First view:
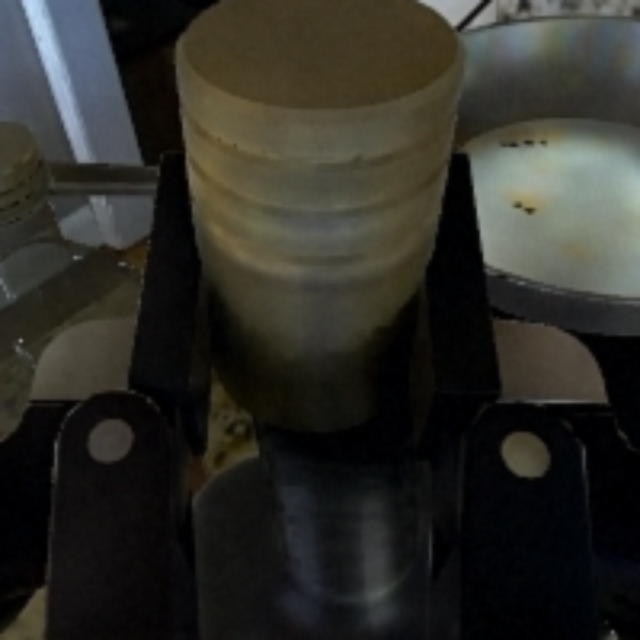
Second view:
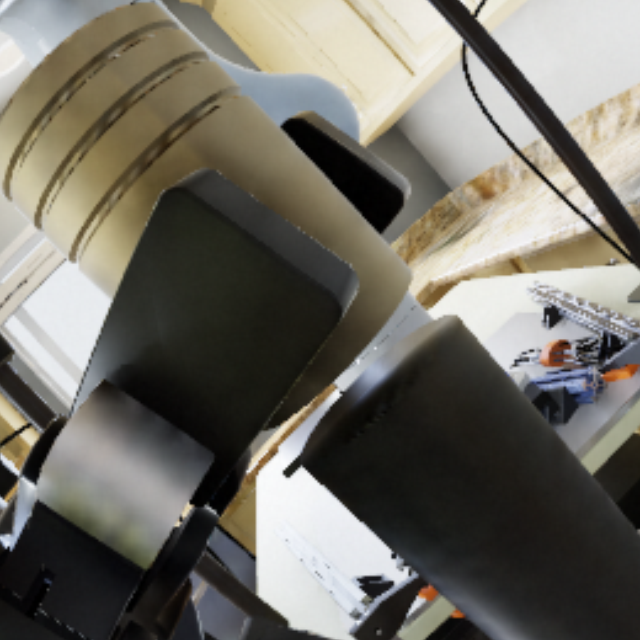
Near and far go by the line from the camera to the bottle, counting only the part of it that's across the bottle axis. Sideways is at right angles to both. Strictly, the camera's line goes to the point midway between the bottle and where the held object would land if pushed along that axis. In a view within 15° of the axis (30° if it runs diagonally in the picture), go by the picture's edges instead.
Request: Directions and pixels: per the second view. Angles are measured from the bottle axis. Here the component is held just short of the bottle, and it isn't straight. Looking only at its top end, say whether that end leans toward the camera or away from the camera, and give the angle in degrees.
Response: Toward the camera, 4°

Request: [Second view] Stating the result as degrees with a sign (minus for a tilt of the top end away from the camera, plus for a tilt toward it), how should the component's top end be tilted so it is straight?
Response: -4°

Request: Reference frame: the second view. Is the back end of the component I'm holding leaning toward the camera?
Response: Yes.

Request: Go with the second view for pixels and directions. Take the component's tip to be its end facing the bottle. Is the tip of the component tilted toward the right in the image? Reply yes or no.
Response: yes

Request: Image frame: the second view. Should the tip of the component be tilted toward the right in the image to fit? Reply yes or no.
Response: no

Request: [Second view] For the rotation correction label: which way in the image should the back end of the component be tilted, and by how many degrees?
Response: Right, 3°

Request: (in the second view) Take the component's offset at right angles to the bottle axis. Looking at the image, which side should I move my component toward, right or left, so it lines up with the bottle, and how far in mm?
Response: Right, 0.6 mm

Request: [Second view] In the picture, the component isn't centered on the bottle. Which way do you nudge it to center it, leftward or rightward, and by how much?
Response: Rightward, 0.6 mm

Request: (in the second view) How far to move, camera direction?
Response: 3.7 mm toward the camera.

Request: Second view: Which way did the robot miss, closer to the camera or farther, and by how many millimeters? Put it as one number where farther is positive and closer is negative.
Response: +3.7 mm

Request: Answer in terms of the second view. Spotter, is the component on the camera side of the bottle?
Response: No
